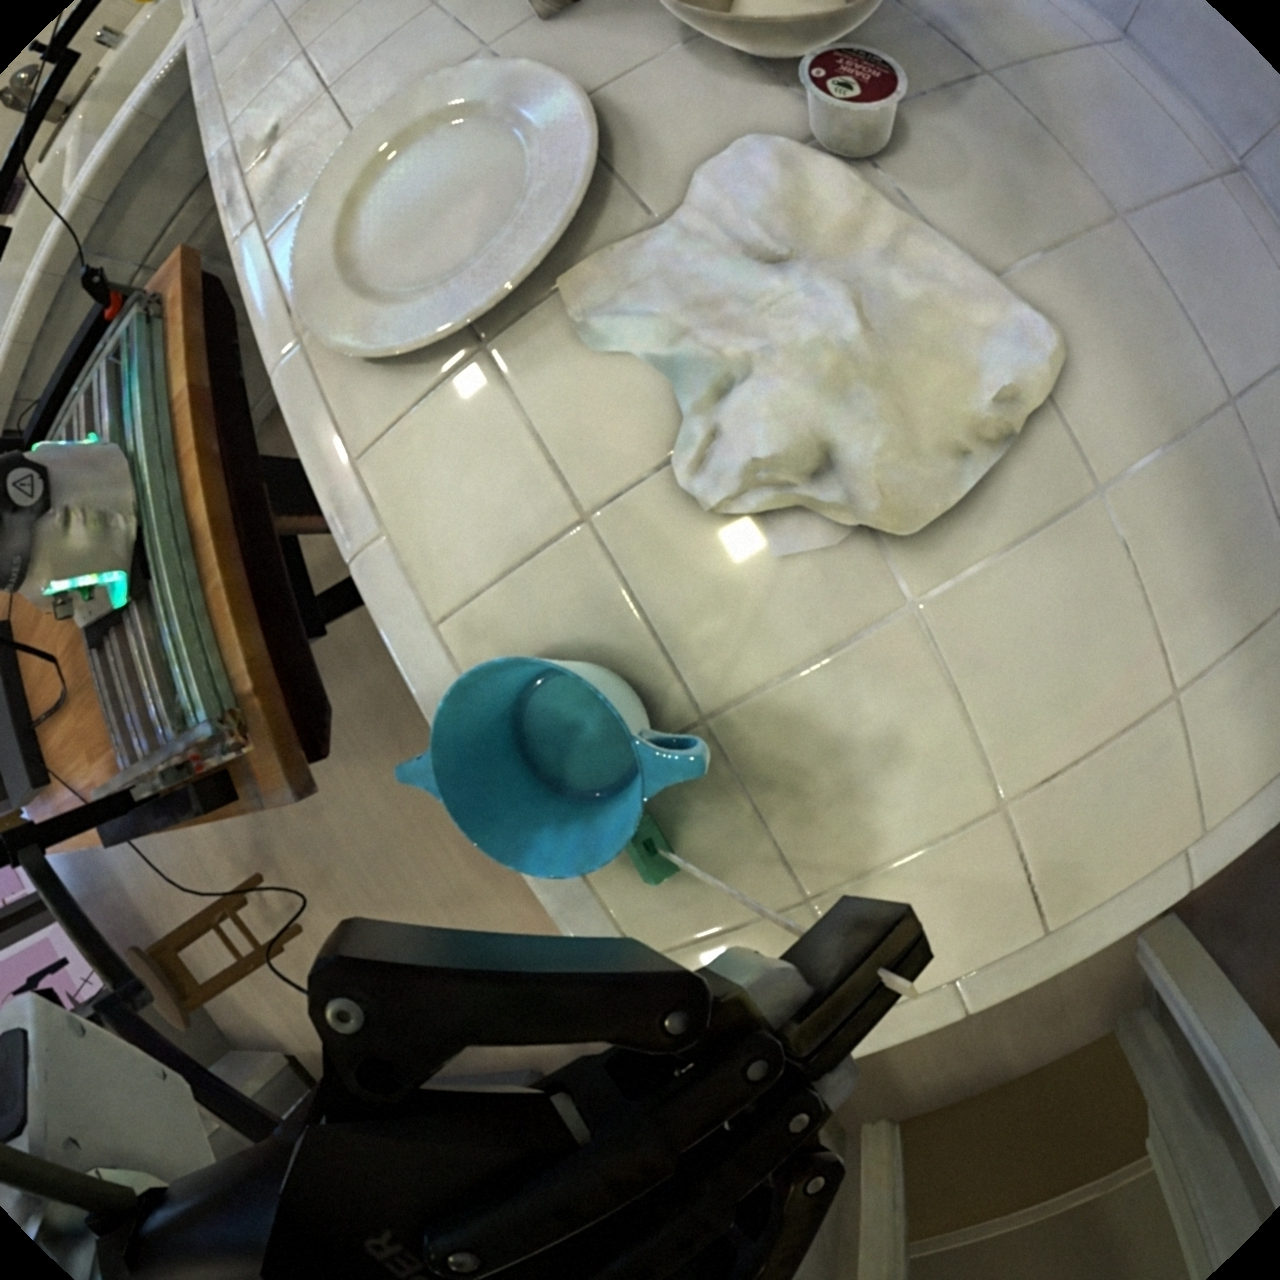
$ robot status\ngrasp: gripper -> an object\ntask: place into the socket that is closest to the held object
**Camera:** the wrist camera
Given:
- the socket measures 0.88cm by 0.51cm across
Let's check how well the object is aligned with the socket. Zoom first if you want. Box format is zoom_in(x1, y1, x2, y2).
zoom_in(600, 780, 700, 880)
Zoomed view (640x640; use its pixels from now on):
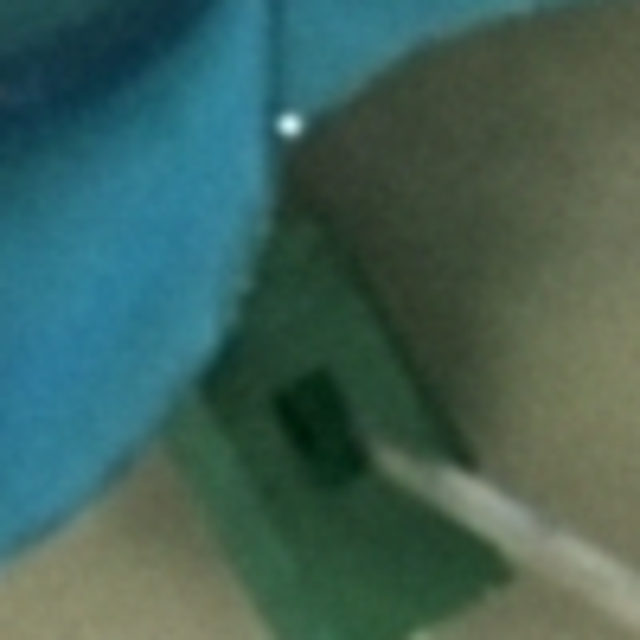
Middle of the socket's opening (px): (323, 430)
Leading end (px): (371, 443)
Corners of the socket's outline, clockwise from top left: (266, 396), (324, 361), (380, 464), (322, 500)
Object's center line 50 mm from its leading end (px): (591, 579)
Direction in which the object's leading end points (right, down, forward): [-0.23, 0.18, 0.96]
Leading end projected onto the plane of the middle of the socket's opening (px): (345, 439)
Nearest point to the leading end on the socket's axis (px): (349, 434)

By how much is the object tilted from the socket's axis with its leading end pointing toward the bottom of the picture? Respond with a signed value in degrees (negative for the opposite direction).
-7.0

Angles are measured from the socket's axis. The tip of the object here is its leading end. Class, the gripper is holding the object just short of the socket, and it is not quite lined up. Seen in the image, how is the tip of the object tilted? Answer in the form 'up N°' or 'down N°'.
up 7.0°

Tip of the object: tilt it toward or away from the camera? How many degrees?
Toward, 4.5°

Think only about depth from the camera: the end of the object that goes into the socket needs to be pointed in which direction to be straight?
Toward the camera

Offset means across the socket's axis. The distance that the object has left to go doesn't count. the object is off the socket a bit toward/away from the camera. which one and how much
away, 2 mm
